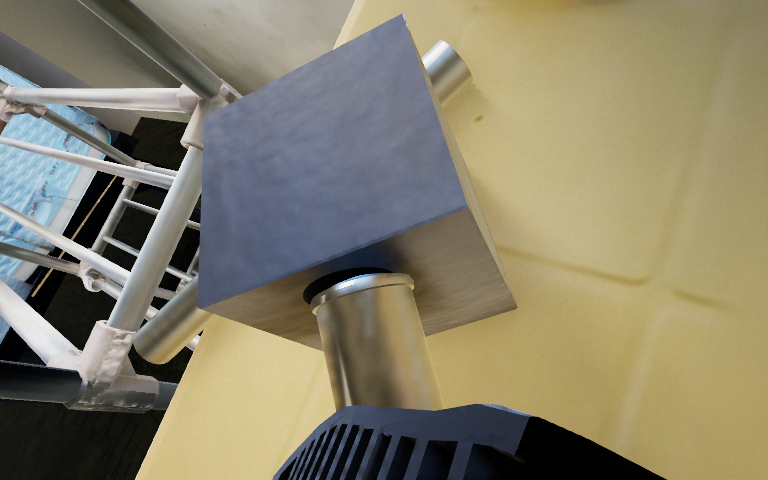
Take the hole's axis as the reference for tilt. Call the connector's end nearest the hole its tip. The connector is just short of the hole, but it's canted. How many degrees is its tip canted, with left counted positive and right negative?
+4°
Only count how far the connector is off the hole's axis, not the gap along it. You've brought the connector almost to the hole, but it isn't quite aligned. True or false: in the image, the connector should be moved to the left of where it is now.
True
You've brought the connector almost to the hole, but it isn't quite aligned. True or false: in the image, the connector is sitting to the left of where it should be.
False
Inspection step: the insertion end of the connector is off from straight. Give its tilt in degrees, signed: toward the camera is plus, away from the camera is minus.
11°
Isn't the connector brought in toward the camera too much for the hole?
Yes
